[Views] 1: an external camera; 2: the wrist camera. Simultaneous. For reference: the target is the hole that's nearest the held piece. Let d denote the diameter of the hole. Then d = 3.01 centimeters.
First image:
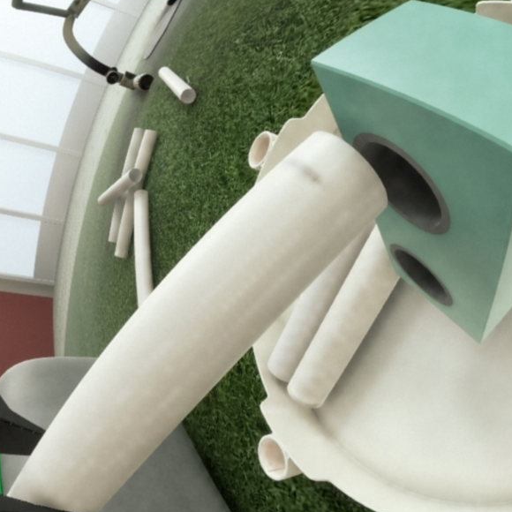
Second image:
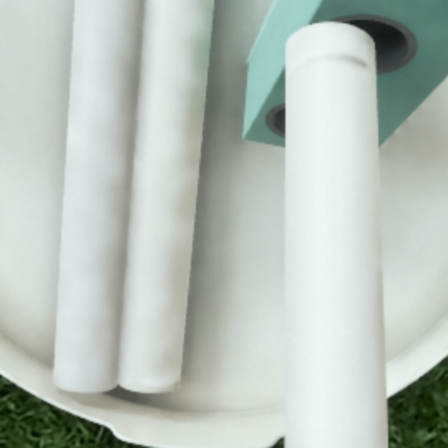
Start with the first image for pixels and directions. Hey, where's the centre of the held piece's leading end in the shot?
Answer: [348, 171]

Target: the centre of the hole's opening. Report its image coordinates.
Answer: [399, 186]

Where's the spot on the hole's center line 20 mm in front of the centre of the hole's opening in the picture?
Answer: [347, 234]

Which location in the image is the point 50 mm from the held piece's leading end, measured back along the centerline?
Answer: [220, 298]

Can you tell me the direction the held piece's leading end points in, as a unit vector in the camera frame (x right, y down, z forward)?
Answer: [0.68, -0.71, 0.15]

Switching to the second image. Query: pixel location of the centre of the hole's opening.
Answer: [364, 46]

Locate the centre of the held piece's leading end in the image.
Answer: [330, 48]

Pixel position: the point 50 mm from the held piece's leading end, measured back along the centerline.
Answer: [332, 188]

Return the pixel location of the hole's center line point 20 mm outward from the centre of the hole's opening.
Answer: [362, 99]

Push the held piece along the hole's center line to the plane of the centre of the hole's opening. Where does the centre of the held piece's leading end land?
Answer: [331, 31]

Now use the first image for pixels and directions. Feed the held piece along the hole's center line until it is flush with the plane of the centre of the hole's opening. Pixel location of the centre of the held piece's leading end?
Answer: [364, 158]

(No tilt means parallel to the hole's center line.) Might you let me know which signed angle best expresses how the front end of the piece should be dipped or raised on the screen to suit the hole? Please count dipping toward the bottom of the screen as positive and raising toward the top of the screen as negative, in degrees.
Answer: +2°

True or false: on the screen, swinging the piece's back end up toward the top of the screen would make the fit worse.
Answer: False

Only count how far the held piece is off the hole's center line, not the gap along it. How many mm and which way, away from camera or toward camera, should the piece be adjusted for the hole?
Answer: 5.5 mm toward the camera.

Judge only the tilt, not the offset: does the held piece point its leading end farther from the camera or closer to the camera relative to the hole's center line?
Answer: Farther

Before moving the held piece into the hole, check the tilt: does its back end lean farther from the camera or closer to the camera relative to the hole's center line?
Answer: Closer
